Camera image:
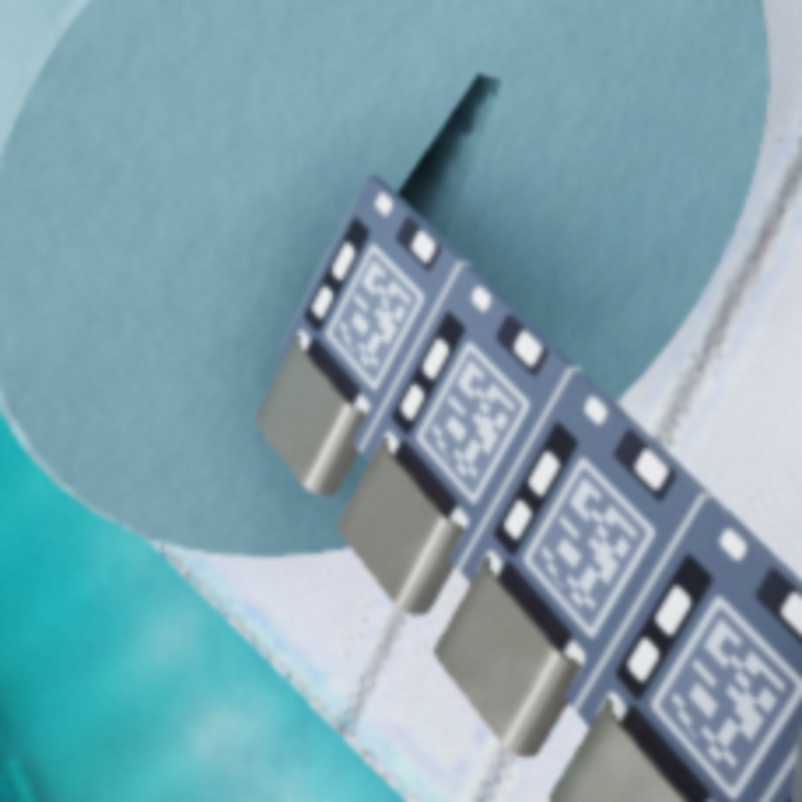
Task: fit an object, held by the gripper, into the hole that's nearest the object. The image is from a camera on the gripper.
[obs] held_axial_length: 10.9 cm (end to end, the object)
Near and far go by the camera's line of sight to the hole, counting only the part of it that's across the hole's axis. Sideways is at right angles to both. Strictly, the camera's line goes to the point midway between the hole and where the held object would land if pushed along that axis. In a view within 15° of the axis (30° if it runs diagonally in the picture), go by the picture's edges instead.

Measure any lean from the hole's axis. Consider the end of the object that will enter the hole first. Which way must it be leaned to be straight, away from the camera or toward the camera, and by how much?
Away from the camera, 10°
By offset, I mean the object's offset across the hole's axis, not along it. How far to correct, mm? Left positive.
-9.5 mm
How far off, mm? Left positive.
9.5 mm
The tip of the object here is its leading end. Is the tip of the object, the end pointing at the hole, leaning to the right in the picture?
No
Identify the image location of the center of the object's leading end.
(313, 290)
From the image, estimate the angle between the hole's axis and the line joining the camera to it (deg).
42
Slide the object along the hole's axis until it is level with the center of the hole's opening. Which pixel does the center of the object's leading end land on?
(297, 266)
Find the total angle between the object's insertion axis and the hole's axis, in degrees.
12
